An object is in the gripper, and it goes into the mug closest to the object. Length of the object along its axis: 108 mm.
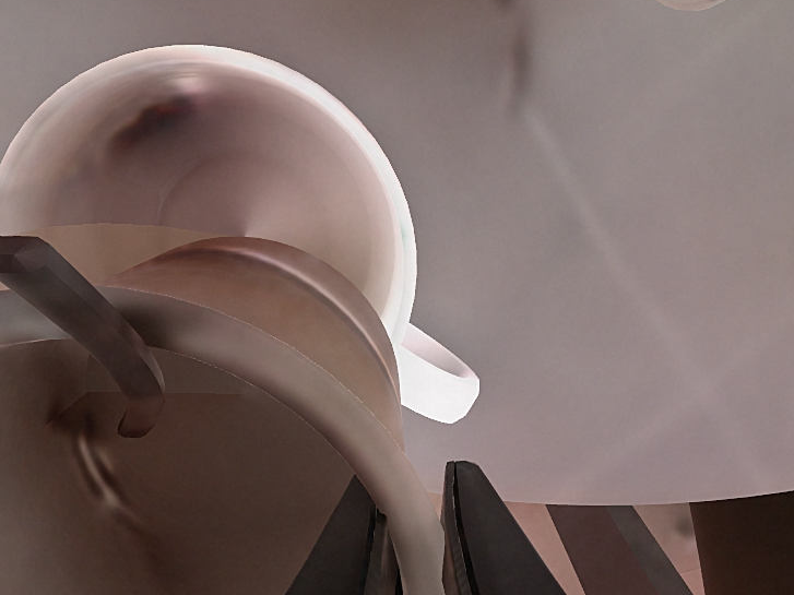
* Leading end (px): (243, 390)
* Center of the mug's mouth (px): (202, 267)
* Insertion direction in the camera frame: [-0.05, -0.19, 0.98]
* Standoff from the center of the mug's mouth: 0.0132 m
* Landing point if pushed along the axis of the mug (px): (253, 372)
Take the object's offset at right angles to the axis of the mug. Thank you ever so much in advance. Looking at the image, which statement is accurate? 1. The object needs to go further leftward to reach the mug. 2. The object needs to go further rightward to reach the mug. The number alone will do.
1
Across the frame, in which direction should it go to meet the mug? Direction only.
left
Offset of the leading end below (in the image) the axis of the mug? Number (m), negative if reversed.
0.0261
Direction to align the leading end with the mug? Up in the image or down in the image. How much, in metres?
Up, 0.0261 m
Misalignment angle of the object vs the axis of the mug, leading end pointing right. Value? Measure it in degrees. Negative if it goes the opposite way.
1
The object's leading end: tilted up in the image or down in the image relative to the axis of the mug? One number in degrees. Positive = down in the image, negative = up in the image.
-1
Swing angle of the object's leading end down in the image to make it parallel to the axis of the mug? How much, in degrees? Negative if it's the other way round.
1
